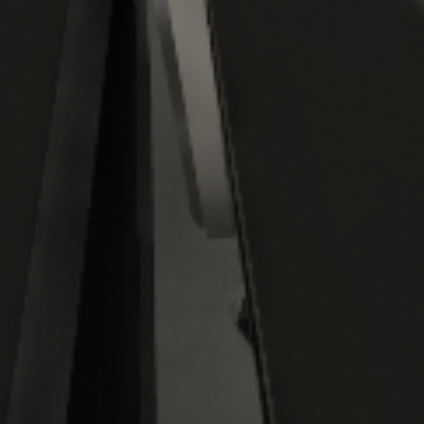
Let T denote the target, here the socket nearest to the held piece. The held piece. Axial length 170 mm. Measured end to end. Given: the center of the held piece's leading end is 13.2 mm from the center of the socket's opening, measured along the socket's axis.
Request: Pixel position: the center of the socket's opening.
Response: (280, 307)
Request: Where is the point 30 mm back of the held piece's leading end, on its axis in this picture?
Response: (196, 59)
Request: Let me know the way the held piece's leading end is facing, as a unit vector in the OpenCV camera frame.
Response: [0.05, 0.61, 0.79]
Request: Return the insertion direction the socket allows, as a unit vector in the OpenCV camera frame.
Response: [-0.11, 0.70, 0.71]
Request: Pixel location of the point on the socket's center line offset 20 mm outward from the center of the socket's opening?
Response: (308, 204)
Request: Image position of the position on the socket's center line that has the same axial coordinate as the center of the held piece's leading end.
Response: (298, 241)
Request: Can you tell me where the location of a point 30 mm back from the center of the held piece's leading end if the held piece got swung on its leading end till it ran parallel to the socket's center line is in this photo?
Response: (255, 23)
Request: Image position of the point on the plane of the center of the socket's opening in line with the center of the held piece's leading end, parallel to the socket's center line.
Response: (205, 282)
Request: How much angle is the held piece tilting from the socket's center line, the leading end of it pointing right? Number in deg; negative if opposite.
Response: 7
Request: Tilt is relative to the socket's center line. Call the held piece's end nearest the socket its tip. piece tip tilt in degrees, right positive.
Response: 7
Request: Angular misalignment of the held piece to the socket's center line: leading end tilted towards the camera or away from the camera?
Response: away
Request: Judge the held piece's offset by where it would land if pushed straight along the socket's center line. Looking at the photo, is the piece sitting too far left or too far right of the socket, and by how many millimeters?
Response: Too far left, 7.9 mm
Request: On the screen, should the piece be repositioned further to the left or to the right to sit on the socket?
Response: It should be repositioned further to the right.
